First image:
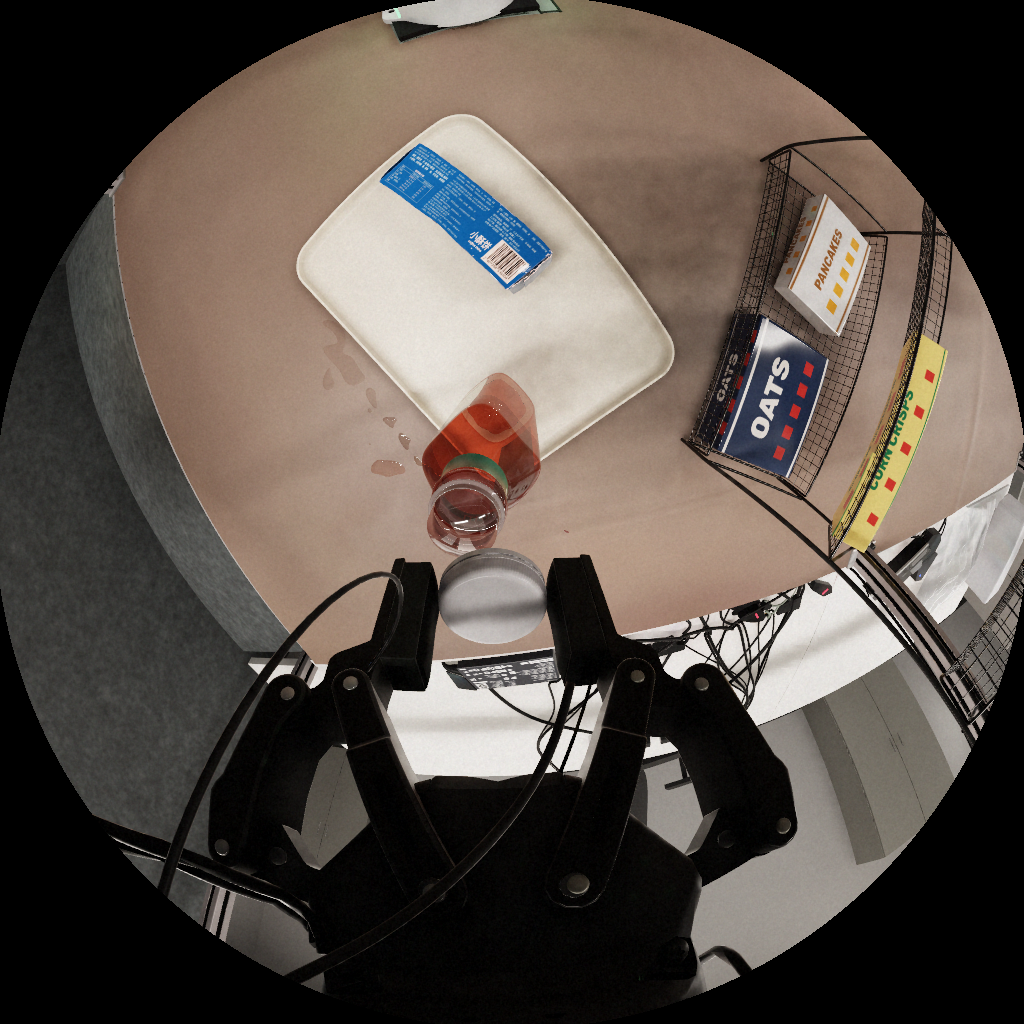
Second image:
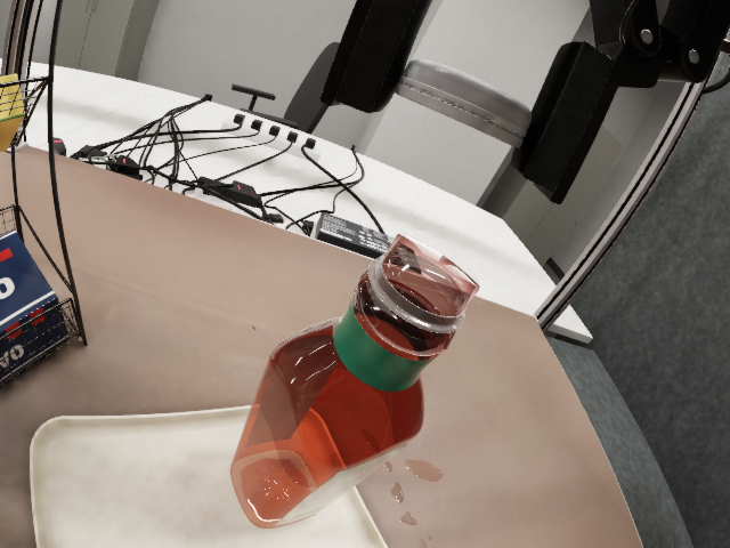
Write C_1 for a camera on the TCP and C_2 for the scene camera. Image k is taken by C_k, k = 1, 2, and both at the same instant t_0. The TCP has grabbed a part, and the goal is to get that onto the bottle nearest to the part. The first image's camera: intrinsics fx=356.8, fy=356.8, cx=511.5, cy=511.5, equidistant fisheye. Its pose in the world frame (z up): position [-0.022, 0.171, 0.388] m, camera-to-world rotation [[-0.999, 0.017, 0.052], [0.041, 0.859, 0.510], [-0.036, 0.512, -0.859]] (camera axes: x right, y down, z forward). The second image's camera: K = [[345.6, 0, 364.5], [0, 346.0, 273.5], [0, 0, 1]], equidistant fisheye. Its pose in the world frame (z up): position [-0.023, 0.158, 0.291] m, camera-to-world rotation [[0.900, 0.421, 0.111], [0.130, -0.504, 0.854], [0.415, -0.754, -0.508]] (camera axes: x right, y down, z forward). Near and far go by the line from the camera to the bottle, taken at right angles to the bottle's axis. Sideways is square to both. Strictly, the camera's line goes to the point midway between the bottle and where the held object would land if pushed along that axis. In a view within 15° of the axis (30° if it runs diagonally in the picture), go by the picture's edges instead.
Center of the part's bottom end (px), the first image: (492, 590)
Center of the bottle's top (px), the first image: (461, 530)
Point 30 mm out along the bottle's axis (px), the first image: (450, 569)
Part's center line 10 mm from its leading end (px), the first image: (492, 608)
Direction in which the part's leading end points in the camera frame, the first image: [-0.06, -0.50, 0.86]
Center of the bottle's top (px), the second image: (439, 260)
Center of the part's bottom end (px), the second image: (458, 118)
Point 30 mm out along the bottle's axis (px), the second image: (484, 189)
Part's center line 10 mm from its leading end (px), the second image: (470, 88)
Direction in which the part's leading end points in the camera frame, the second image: [-0.33, 0.79, 0.52]
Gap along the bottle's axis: 46 mm
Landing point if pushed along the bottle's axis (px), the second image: (390, 240)
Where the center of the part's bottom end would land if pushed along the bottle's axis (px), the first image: (500, 524)
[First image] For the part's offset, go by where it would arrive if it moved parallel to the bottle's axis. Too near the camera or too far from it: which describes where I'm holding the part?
Too near the camera.
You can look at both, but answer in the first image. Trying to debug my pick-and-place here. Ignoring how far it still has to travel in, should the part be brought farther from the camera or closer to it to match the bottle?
Farther
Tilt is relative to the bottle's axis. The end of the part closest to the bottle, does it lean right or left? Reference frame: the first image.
It leans left.
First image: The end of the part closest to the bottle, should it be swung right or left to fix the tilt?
It should be swung right.
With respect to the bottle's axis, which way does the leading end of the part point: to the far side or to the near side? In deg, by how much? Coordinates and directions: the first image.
Far side, 2°
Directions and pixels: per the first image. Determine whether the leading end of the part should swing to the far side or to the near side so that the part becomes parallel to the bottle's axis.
Near side
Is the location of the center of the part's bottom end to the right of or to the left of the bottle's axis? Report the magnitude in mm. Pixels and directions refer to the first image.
Right, 18 mm
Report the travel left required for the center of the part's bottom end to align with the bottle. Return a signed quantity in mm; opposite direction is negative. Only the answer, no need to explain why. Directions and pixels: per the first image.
18
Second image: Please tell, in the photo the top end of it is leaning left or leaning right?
left
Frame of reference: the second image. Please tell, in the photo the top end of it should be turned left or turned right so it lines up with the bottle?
right
